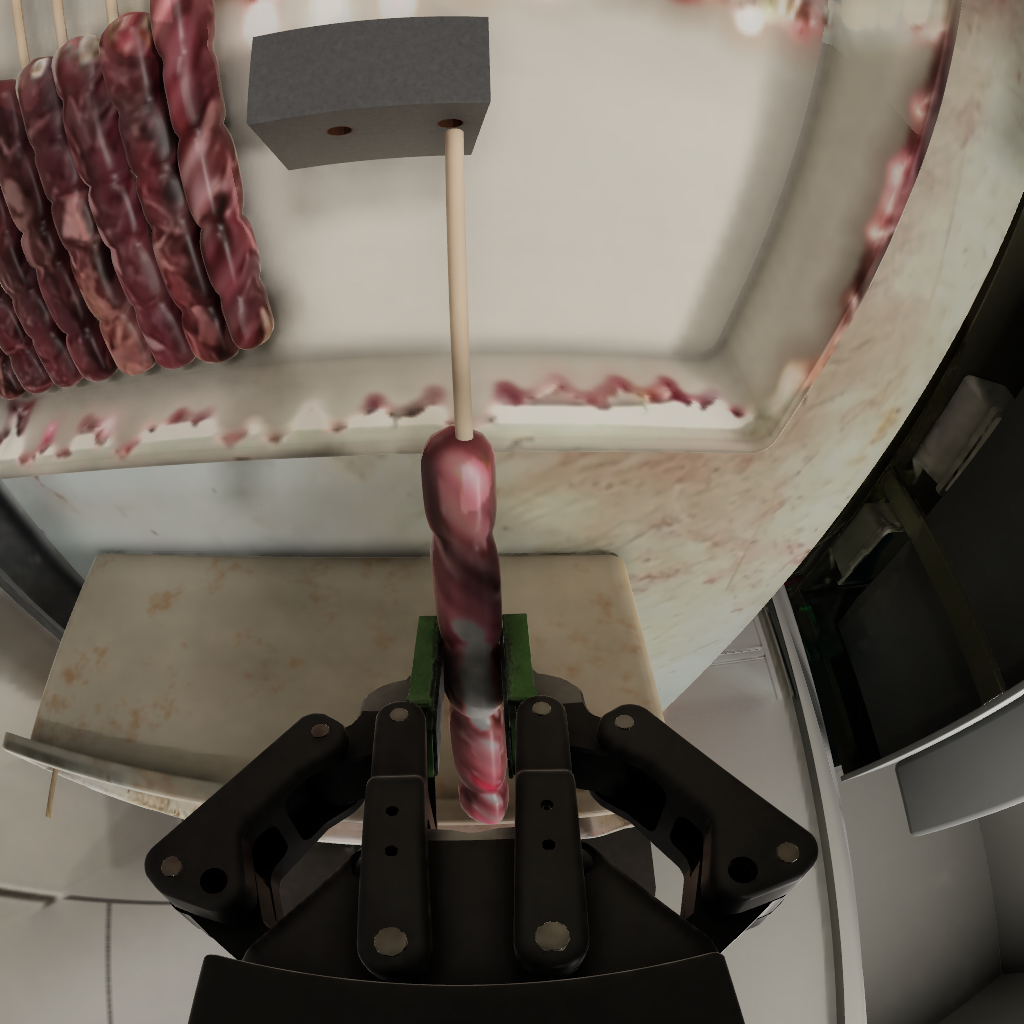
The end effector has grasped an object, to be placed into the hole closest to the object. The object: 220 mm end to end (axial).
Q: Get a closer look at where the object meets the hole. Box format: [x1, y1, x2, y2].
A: [370, 70, 530, 230]
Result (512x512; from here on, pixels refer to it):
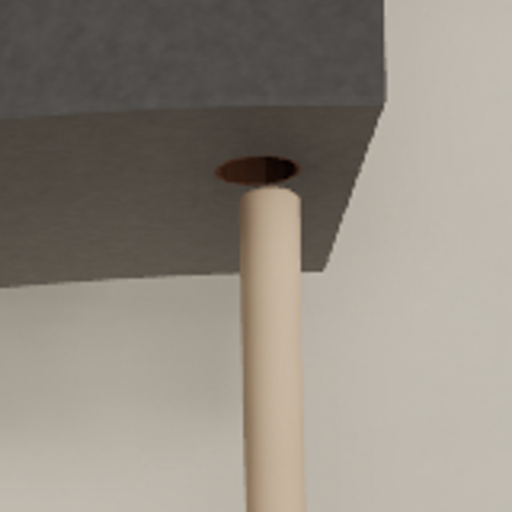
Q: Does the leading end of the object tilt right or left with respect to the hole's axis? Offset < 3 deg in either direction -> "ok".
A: ok
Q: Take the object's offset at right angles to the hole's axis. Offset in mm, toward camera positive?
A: 2 mm
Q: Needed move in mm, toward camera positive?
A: -2 mm
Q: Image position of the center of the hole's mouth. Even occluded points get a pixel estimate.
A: (258, 170)
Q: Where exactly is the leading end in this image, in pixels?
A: (269, 194)
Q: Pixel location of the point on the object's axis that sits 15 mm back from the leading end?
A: (272, 387)
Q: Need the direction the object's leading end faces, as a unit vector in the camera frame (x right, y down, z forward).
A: [-0.02, -0.92, -0.38]
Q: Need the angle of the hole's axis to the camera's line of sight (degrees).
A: 68.1 deg
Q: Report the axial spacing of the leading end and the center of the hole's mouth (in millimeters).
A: 3 mm
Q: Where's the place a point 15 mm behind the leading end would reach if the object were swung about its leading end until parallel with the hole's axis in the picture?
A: (273, 386)
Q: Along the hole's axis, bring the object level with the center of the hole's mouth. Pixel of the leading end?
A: (268, 160)
